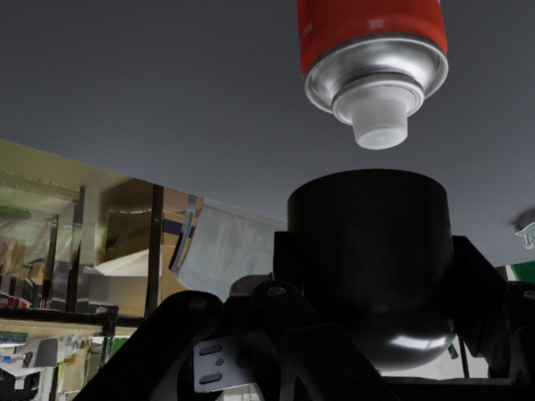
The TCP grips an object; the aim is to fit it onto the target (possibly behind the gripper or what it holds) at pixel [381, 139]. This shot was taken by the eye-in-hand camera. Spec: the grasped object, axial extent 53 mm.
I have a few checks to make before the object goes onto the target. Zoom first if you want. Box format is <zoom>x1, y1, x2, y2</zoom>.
<zoom>190, 90, 500, 400</zoom>
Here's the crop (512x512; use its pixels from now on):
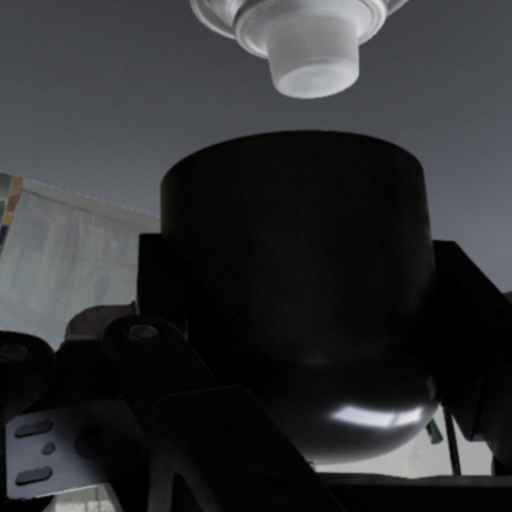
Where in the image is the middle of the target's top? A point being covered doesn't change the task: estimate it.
(316, 82)
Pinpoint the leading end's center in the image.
(288, 187)
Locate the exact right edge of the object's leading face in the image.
(423, 177)
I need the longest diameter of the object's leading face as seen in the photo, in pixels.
264 px
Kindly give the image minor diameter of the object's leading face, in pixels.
101 px
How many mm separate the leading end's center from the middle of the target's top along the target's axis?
22.1 mm
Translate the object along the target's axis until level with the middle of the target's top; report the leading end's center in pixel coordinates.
(278, 89)
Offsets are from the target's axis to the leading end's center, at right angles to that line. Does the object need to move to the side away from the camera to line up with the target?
No
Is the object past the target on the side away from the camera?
Yes
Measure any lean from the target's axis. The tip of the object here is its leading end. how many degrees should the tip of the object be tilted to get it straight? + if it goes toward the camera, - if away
+4°
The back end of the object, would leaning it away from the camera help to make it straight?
Yes
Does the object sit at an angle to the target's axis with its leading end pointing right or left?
right
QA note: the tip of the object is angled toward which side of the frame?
Right
